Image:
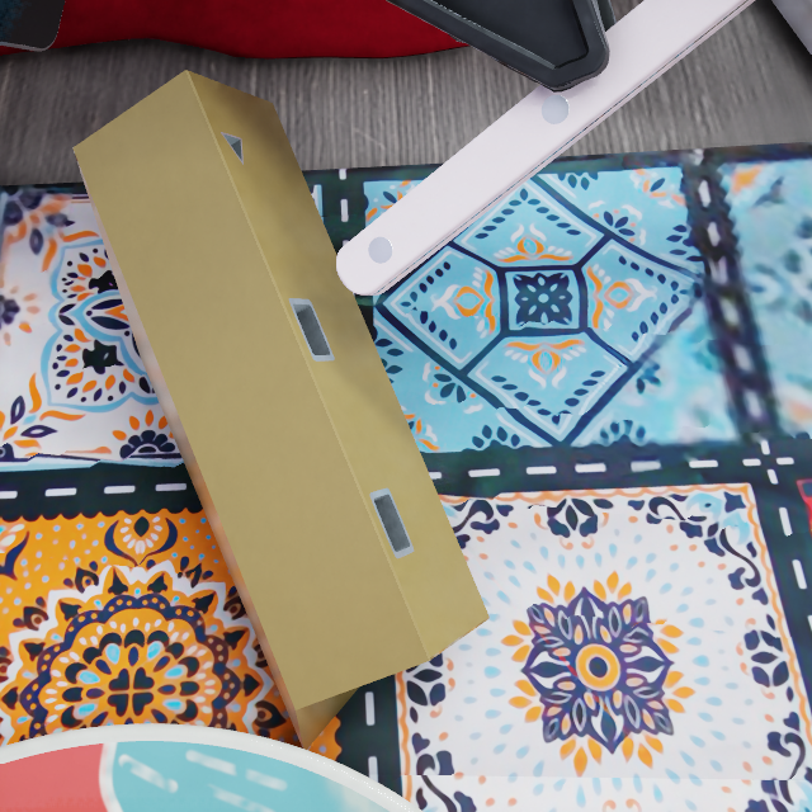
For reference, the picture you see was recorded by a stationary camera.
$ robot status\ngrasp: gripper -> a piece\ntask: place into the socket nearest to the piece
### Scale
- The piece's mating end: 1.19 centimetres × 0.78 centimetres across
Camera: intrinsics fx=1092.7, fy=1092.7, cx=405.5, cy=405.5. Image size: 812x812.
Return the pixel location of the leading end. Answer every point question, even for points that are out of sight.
(348, 281)
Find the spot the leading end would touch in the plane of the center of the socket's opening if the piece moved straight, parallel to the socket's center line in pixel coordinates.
(296, 310)
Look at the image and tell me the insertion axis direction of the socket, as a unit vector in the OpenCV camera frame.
[-0.83, 0.40, 0.39]
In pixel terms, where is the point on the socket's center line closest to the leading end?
(363, 302)
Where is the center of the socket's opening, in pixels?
(311, 329)
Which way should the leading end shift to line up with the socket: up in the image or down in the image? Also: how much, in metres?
0.0053 m down
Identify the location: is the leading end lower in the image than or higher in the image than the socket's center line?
Higher
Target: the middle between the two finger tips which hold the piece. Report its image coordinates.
(547, 96)
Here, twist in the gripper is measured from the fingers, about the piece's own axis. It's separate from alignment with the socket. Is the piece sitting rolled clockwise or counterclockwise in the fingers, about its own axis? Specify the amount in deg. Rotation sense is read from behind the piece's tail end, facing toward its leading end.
3.7 degrees clockwise
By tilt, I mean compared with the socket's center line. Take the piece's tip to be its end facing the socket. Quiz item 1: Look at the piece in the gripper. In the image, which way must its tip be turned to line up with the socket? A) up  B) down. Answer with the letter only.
A
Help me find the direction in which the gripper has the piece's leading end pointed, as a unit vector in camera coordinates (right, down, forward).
[-0.75, 0.54, 0.37]
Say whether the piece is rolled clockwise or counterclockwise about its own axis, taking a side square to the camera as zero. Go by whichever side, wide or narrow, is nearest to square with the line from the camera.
Clockwise
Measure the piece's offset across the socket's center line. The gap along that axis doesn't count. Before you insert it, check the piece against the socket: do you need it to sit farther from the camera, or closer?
Farther
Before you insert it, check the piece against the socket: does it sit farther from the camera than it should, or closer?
Closer
